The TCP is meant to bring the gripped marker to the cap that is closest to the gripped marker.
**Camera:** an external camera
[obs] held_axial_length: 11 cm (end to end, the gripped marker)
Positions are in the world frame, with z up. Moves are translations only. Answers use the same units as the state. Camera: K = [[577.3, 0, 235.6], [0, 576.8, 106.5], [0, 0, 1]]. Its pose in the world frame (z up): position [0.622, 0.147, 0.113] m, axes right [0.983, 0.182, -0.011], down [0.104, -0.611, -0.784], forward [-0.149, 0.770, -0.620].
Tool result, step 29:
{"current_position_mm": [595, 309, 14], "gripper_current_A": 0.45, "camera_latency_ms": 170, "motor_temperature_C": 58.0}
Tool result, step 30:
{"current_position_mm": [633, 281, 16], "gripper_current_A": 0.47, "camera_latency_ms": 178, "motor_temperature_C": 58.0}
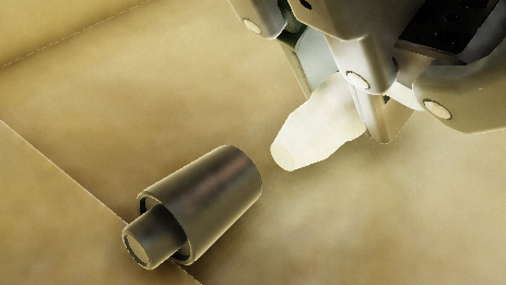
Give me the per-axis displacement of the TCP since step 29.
[38, -28, 2]
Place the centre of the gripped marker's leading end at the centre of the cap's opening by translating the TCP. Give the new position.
[624, 272, 18]
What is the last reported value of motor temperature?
58.0 C
